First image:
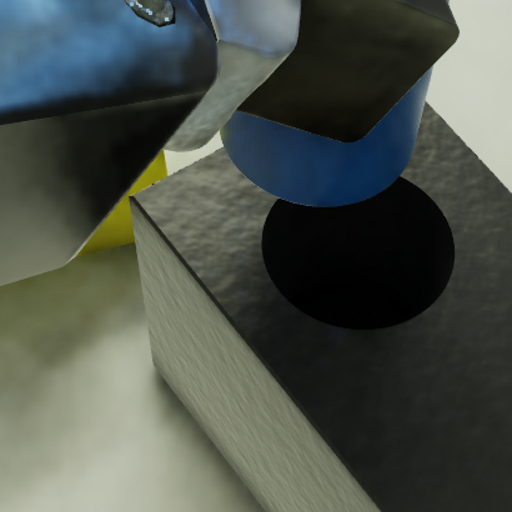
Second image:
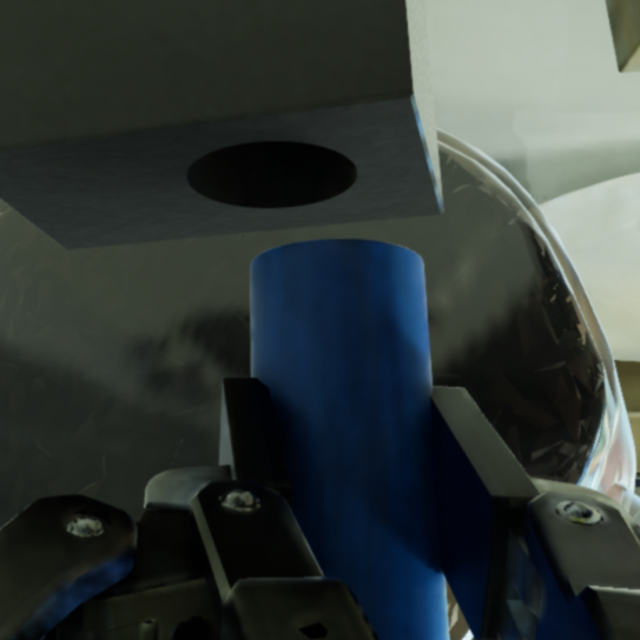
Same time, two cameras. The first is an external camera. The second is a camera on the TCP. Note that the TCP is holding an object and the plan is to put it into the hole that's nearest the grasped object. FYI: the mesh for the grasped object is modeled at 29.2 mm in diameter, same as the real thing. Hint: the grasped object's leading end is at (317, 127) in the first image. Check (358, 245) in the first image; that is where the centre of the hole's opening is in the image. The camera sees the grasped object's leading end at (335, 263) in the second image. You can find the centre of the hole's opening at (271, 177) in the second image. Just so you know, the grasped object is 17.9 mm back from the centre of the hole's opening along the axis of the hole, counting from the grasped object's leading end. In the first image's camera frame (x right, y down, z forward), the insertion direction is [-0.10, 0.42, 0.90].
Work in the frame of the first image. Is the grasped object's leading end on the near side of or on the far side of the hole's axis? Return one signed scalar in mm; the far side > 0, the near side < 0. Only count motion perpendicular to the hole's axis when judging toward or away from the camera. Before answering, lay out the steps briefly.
The first image: leading end at (317, 127), hole at (358, 245)
The second image: leading end at (335, 263), hole at (271, 177)
Let g be the gap along the axis, d the offset away from the first image's camera, and s the offset to the right in the first image
s ≈ -8.3 mm
In the first image it looks 16.0 mm out along the axis: 0.57 g + 0.82 d + 0.03 s = 16.0
In the second image it looks 15.0 mm out along the axis: 0.92 g + 0.19 d + 0.35 s = 15.0
Solving: g = 17.9 mm, d = 7.3 mm
=> 7.3
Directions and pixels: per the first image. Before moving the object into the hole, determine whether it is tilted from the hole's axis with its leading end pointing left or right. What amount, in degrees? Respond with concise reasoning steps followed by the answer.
Leading end at (317, 127)
10 mm back along its center line: (323, 80)
If it were straight, that would be at (321, 80)
The difference has a component of 2.5 px right
At about 7.14 px/mm, that's 2.5 / 7.14 = 0.4 mm
Its rear end leans asin(0.4 / 10) = 2° that way, so its leading end points left
=> Left, 2°
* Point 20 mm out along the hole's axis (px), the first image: (370, 166)
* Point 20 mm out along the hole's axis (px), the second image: (273, 282)
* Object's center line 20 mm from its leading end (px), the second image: (339, 380)
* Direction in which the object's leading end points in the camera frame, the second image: [0.03, -0.93, 0.36]
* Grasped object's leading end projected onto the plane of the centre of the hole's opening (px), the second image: (331, 167)
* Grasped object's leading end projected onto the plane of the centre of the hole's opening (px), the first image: (311, 200)
